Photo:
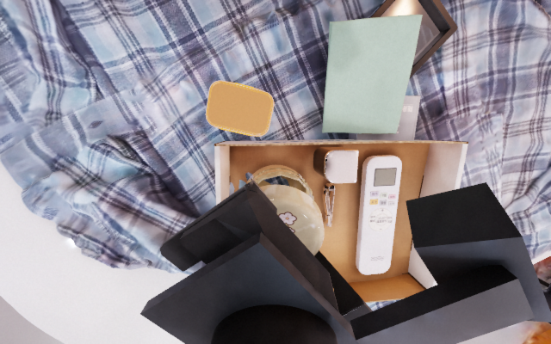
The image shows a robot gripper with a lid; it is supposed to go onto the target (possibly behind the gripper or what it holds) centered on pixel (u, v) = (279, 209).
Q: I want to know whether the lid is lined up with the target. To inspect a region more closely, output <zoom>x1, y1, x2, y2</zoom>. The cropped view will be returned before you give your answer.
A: <zoom>210, 170, 340, 300</zoom>
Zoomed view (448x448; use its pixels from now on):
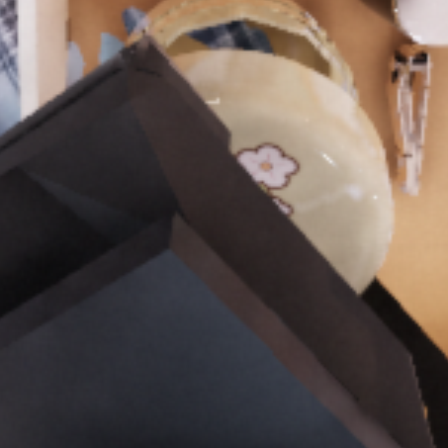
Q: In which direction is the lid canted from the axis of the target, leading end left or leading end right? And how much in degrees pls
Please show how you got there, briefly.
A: Leading end at (235, 178)
10 mm back along its center line: (231, 206)
If it were straight, that would be at (239, 197)
The difference has a component of 9.9 px left
At about 4.21 px/mm, that's 9.9 / 4.21 = 2.4 mm
Its tail end leans asin(2.4 / 10) = 14° that way, so its leading end points right
Answer: Right, 14 degrees
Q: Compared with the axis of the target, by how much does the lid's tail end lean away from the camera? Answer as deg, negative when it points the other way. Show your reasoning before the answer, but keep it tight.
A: Leading end at (235, 178)
10 mm back along its center line: (231, 206)
If it were straight, that would be at (239, 197)
The difference has a component of 7.5 px farther from the camera
At about 3.82 px/mm, that's 7.5 / 3.82 = 2.0 mm
Its tail end leans asin(2.0 / 10) = 12° that way, so its leading end points closer to the camera
Answer: 12
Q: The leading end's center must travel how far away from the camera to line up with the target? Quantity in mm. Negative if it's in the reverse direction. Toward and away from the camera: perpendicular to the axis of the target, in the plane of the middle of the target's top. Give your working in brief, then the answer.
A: Leading end at (235, 178), target at (239, 135)
Gap along the axis ≈ 18.9 mm
Pushed straight on, it lands at (228, 147)
Its miss has a component of 8.7 px farther from the camera
Scale that way ≈ 3.36 px/mm
Offset = 8.7 / 3.36 = 2.6 mm
Answer: -2.6
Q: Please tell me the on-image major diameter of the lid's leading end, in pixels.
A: 299 px
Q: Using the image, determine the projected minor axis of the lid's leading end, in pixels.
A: 233 px
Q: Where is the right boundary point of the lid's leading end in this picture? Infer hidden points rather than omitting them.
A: (386, 163)
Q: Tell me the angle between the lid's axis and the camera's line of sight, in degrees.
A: 41 degrees
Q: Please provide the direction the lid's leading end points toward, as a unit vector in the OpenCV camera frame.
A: [0.10, -0.45, 0.89]
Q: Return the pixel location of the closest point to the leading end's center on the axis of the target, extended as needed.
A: (247, 165)
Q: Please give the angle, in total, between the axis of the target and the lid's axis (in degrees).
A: 18 degrees
